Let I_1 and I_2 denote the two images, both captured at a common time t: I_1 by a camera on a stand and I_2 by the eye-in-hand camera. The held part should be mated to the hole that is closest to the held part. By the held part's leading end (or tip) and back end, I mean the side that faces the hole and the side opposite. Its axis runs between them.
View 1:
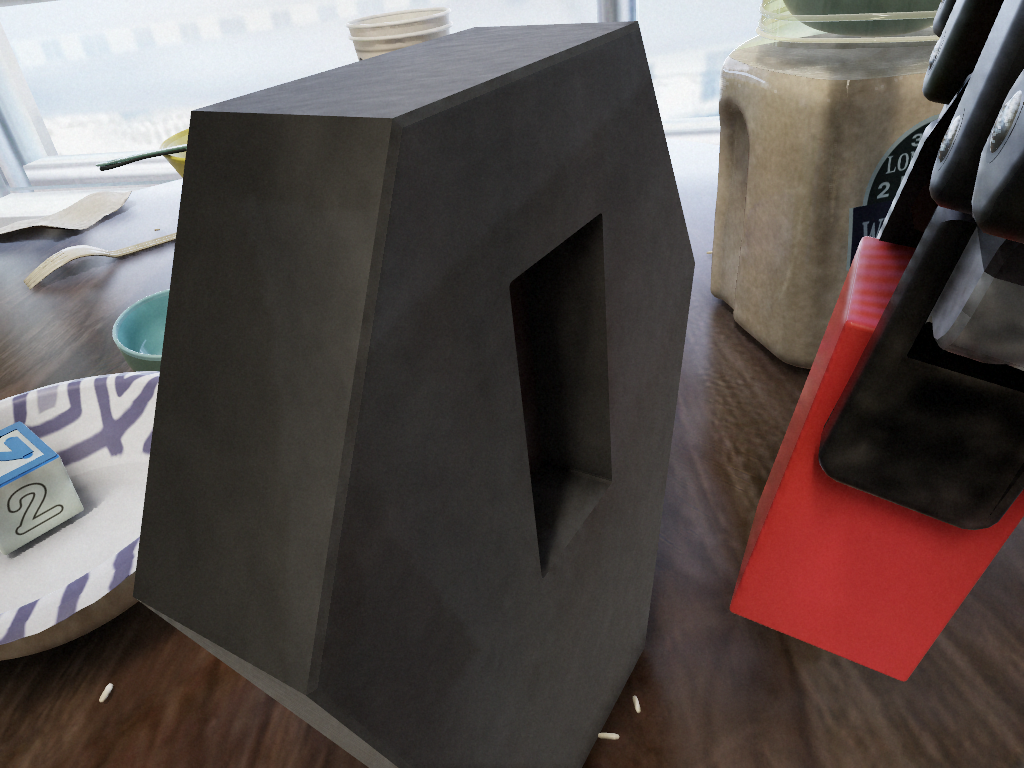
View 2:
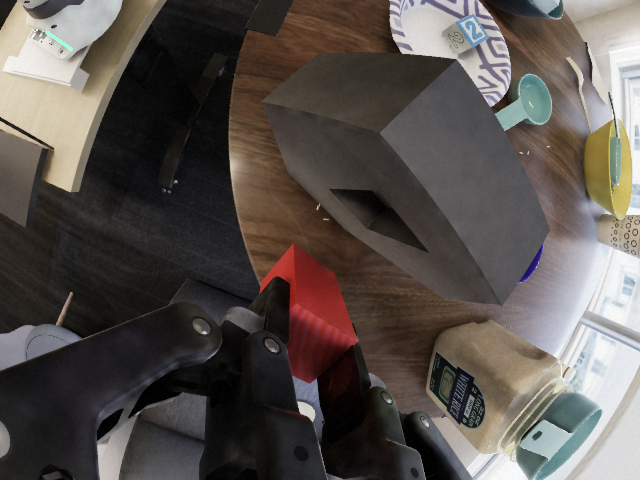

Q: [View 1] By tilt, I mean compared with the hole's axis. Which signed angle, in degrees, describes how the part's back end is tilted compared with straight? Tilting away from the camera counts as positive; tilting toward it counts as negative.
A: +11°
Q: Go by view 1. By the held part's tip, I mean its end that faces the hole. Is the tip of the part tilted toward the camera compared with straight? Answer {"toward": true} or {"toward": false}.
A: {"toward": true}
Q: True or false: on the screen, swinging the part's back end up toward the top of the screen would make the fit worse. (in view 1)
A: False
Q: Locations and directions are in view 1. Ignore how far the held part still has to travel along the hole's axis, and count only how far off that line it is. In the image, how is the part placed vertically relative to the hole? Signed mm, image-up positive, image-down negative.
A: +3.5 mm
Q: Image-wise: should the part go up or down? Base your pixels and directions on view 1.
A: Down
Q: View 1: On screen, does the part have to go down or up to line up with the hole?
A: Down
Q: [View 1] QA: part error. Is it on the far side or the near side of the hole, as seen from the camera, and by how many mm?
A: Far side, 3.8 mm
